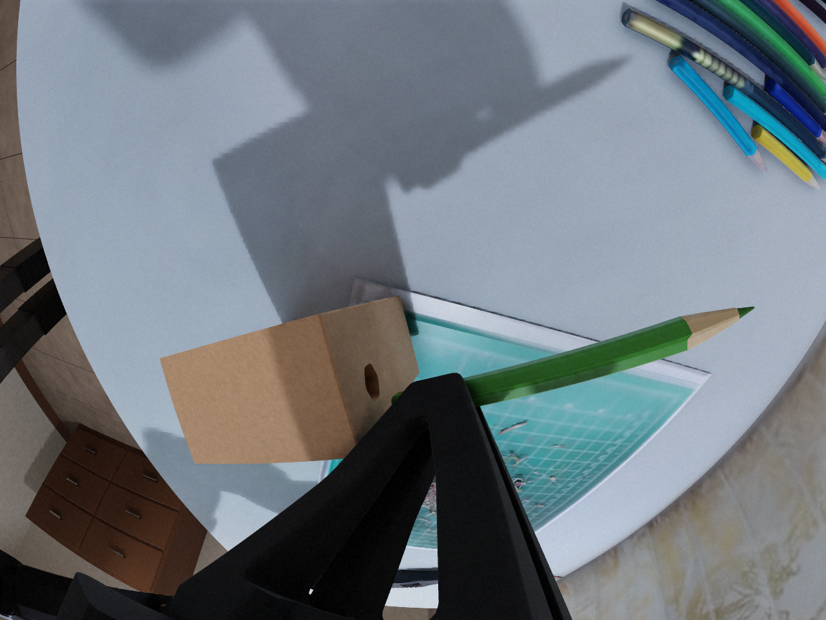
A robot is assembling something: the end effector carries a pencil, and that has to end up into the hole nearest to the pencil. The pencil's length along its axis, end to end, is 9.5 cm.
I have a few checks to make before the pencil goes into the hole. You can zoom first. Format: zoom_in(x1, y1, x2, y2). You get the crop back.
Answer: zoom_in(340, 310, 520, 490)
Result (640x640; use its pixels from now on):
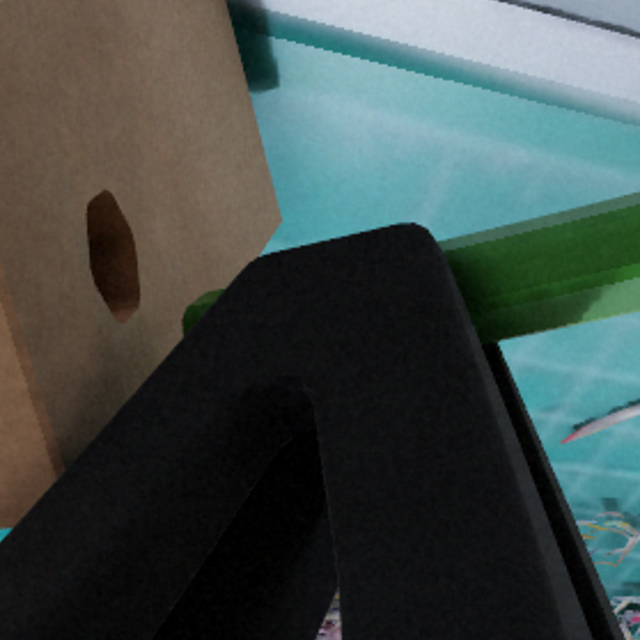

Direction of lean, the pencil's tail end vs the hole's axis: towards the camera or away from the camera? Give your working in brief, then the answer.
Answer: If it were straight, the pencil would be seen about 72° from end-on
It's seen about 58° from end-on
Its tail end leans 72 - 58 = 14° towards the camera, so its leading end points away from the camera
Answer: towards

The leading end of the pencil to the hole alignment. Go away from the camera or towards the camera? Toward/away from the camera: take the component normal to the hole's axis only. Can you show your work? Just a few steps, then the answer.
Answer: Leading end at (205, 343), hole at (114, 256)
Gap along the axis ≈ 5.5 mm
Pushed straight in, it lands at (140, 354)
Its miss has a component of 7.8 px away from the camera
Scale that way ≈ 4.51 px/mm
Offset = 7.8 / 4.51 = 1.7 mm
Answer: towards

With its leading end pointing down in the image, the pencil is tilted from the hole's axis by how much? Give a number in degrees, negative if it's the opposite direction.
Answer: 1
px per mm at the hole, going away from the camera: 4.6
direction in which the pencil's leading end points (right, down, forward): [-0.85, 0.28, 0.44]
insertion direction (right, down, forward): [-0.95, 0.23, 0.21]
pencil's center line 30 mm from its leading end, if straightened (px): (590, 267)
